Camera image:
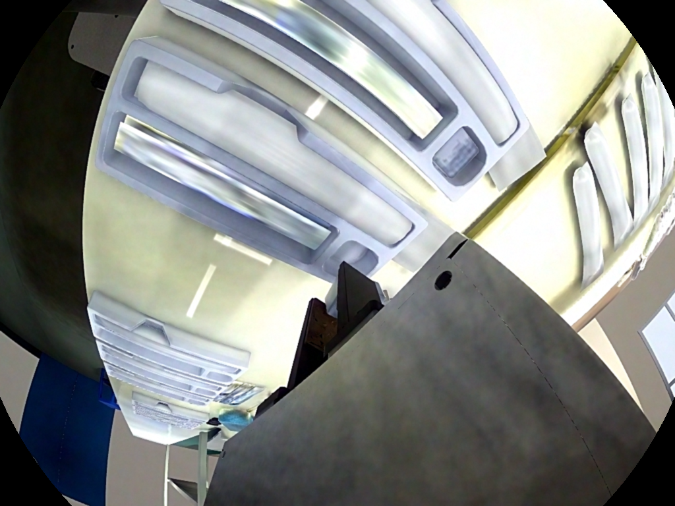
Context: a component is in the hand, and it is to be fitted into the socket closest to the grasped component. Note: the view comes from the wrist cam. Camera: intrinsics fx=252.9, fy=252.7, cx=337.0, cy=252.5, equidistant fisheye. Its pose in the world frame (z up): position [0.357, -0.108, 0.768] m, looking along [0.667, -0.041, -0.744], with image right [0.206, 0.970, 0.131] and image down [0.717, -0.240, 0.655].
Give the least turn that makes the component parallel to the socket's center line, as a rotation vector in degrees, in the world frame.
[3, 11, 0]

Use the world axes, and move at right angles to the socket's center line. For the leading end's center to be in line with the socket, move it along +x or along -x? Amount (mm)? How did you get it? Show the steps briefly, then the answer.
Move right ≈ 4.2 mm, along [0.01, 1.00, 0.00]
Move farther from the camera ≈ 4.3 mm, along [1.00, -0.01, 0.00]
x: 4.2 × 0.01 + 4.3 × 1.0 = 4.3 mm
=> +x, 4.3 mm

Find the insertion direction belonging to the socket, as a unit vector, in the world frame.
[0.00, 0.00, -1.00]

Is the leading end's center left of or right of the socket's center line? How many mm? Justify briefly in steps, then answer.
Leading end at (351, 291), socket at (350, 263)
Gap along the axis ≈ 31.0 mm
Pushed straight in, it lands at (344, 260)
Its miss has a component of 5.3 px left
Scale that way ≈ 1.27 px/mm
Offset = 5.3 / 1.27 = 4.2 mm
=> left, 4.2 mm

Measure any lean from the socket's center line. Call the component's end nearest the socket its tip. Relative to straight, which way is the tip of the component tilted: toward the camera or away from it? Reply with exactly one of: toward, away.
away

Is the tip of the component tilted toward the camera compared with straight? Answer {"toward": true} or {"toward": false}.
{"toward": false}

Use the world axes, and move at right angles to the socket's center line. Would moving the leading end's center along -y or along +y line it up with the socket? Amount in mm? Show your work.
Move right ≈ 4.2 mm, along [0.01, 1.00, 0.00]
Move farther from the camera ≈ 4.3 mm, along [1.00, -0.01, 0.00]
y: 4.2 × 1.0 + 4.3 × -0.01 = 4.2 mm
=> +y, 4.2 mm

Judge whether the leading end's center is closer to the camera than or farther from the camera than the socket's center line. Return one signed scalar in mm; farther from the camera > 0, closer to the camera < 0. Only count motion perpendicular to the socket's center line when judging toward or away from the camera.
-4.3

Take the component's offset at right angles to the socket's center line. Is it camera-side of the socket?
Yes.
